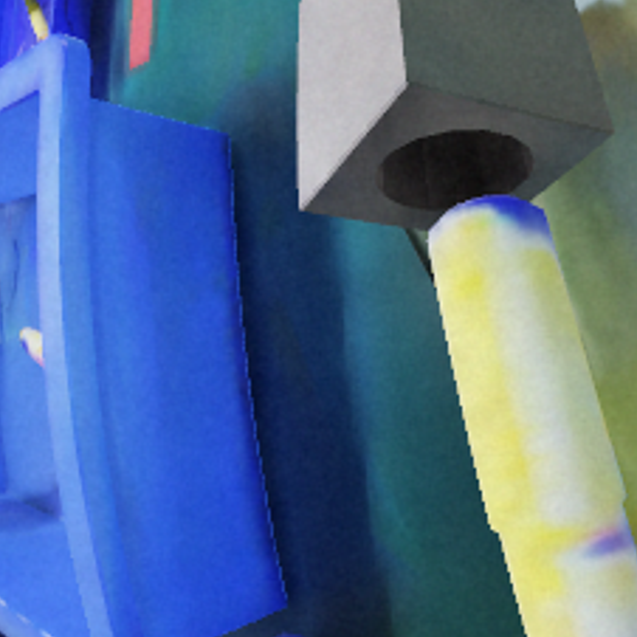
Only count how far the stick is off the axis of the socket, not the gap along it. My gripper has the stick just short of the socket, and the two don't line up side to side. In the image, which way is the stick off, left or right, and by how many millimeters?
Right, 4 mm
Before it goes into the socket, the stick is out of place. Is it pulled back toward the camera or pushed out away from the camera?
Pushed out
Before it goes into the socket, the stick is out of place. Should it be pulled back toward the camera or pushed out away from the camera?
Pulled back
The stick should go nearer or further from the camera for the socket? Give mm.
Nearer, 10 mm.
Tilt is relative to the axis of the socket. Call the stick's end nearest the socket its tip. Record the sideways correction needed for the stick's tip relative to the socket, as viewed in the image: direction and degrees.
Right, 3°
